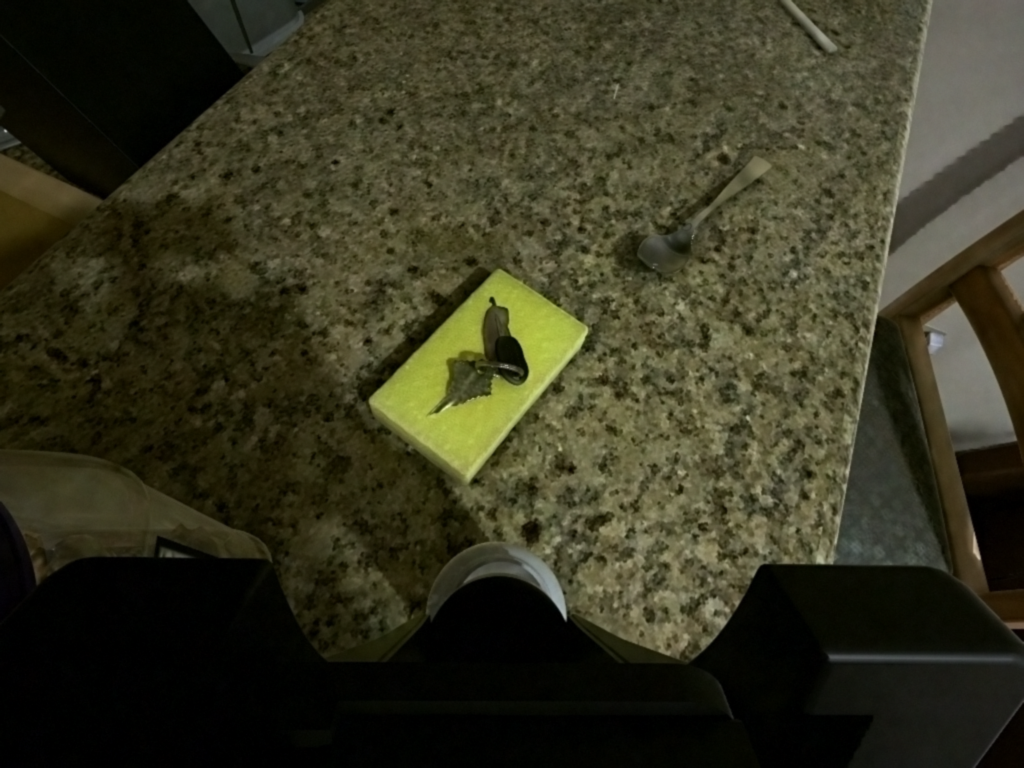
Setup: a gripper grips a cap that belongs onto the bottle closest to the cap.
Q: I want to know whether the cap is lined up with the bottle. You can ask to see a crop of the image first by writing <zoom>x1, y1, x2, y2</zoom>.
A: <zoom>310, 408, 670, 768</zoom>
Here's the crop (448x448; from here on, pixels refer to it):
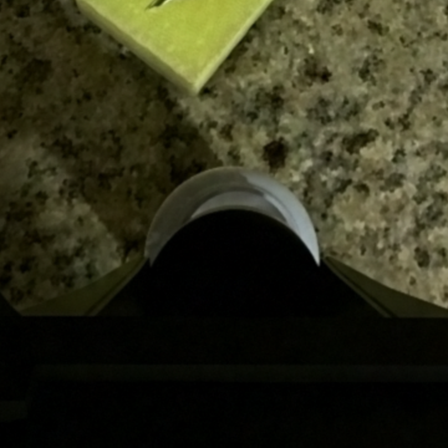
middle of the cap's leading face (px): (234, 294)
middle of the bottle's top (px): (237, 251)
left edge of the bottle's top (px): (174, 250)
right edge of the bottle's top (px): (300, 251)
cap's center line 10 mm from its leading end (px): (234, 304)
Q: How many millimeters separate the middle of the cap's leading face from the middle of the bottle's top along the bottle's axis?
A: Hard to tell when looking along the axis: about 0 to 11 mm. A side view would settle it.
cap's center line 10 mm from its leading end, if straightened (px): (237, 294)
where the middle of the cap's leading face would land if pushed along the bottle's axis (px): (232, 294)
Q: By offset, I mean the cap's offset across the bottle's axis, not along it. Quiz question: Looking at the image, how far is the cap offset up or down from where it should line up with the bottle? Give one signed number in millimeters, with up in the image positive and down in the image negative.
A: -9.9 mm
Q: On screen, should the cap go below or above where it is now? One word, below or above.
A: above
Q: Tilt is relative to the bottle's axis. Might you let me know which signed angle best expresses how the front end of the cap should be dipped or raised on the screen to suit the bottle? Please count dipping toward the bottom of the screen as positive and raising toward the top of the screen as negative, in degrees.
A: +11.9°
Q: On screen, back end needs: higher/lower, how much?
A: Higher, 11.9°
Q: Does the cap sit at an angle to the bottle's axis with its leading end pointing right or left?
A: right
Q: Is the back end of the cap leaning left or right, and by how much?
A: Left, 3.6°
